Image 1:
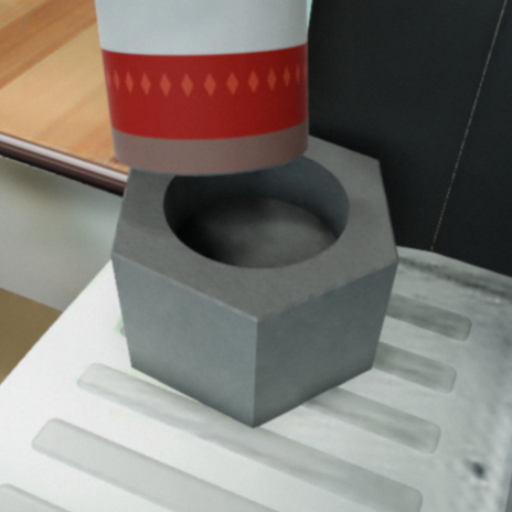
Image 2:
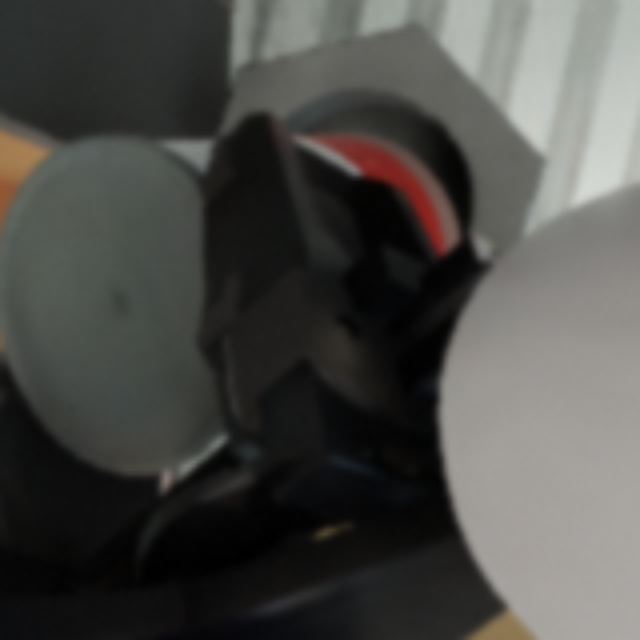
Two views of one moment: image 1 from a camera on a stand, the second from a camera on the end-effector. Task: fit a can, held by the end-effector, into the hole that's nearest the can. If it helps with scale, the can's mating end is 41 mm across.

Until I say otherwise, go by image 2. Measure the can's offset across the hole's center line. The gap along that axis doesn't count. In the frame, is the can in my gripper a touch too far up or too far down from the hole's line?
down
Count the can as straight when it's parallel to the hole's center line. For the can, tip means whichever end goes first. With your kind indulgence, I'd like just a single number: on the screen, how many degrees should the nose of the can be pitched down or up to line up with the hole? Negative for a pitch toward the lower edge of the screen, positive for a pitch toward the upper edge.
-8°
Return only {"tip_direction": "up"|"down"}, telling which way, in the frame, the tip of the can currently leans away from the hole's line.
{"tip_direction": "up"}
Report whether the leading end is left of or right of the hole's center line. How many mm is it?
right, 1.7 mm
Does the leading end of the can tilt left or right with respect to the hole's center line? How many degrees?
right, 21°
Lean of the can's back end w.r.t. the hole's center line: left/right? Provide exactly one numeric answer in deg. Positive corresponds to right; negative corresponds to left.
-21
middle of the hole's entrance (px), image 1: (257, 201)
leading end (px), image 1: (213, 149)
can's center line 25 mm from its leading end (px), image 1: (204, 26)
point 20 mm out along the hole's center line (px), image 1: (260, 128)
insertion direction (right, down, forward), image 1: [-0.07, 0.69, 0.72]
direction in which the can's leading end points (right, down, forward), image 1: [0.01, 0.91, 0.41]
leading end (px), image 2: (355, 252)
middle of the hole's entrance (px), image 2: (357, 202)
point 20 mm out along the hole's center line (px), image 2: (339, 194)
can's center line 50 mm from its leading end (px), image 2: (170, 294)
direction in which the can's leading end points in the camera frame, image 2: [0.54, -0.11, 0.84]
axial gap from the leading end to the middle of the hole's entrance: 14.0 mm
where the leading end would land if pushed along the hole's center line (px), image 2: (367, 254)
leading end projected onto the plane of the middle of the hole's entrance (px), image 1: (214, 199)
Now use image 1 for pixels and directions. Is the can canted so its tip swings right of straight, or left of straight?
Right
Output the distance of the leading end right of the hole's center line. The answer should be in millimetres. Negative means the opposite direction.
-9.9
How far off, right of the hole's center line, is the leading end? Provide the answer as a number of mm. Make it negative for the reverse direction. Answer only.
-9.9
